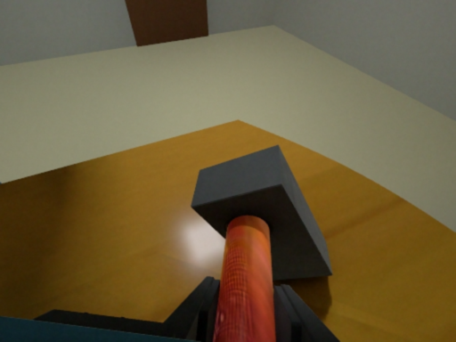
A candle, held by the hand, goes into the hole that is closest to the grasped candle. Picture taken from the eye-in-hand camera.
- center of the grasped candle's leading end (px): [248, 230]
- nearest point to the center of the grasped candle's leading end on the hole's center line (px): [248, 233]

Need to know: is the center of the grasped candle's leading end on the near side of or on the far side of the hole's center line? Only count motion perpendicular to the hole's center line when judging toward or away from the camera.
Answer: near side

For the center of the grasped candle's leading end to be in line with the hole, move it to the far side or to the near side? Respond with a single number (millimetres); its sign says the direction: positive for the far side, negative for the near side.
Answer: 4
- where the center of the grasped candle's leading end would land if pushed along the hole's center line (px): [248, 225]
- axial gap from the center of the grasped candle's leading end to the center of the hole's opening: 3 mm
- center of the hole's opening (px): [248, 228]
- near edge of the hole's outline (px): [248, 216]

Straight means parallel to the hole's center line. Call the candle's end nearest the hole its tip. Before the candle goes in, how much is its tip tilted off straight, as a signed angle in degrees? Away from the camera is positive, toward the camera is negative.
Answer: +13°

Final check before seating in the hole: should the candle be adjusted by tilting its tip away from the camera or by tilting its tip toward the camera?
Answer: It should be adjusted by tilting its tip 13° toward the camera.
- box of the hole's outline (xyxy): [226, 216, 271, 239]
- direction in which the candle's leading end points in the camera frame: [0.09, -0.56, 0.82]
